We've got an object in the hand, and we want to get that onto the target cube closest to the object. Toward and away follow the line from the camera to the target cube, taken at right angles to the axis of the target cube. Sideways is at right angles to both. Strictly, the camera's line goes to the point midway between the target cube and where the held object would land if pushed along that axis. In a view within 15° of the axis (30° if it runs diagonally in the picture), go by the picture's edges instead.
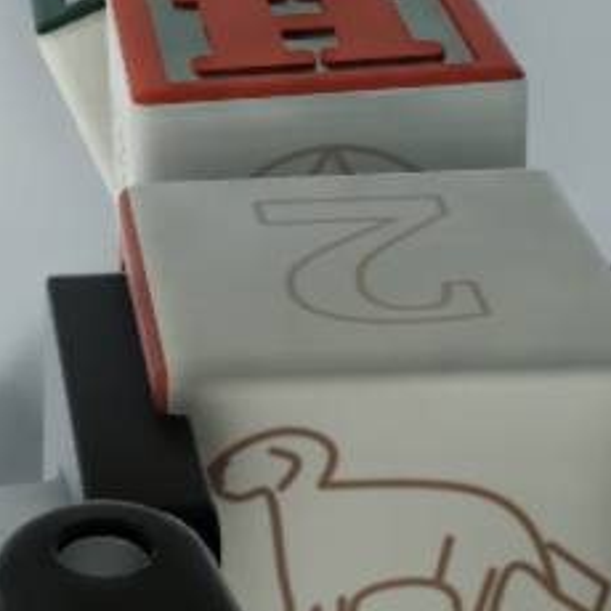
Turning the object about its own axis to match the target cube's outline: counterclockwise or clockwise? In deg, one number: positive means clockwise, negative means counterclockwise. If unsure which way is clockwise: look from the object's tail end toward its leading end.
-2.1
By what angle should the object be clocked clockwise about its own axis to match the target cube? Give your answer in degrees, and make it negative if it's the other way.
-2.1
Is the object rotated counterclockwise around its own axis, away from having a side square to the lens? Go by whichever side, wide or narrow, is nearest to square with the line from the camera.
No
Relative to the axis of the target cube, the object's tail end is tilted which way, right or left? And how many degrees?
Right, 0.9°
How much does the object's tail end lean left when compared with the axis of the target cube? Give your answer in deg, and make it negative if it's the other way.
-0.9
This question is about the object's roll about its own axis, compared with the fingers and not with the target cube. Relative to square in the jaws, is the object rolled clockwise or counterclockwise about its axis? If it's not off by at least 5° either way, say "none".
none
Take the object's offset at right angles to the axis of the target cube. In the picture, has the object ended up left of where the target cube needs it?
Yes
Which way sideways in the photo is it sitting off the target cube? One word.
left
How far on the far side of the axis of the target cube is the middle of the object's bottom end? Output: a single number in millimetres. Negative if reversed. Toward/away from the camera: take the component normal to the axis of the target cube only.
1.7
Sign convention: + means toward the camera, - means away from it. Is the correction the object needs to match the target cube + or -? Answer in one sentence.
The correction is +.
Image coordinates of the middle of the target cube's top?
(332, 275)
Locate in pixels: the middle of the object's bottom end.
(327, 357)
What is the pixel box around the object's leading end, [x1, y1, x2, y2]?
[115, 161, 551, 541]
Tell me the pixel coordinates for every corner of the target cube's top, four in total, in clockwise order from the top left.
(129, 99), (533, 71), (524, 440), (145, 465)
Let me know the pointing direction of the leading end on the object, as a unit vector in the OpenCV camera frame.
[-0.02, -0.38, 0.92]
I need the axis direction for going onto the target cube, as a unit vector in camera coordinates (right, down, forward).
[0.00, -0.39, 0.92]
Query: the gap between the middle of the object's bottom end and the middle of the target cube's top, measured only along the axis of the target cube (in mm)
9.2 mm
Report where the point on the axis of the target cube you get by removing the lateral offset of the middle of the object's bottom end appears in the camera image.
(352, 327)
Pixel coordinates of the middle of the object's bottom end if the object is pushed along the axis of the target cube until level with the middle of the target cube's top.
(309, 304)
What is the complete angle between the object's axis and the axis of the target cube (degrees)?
0.9°
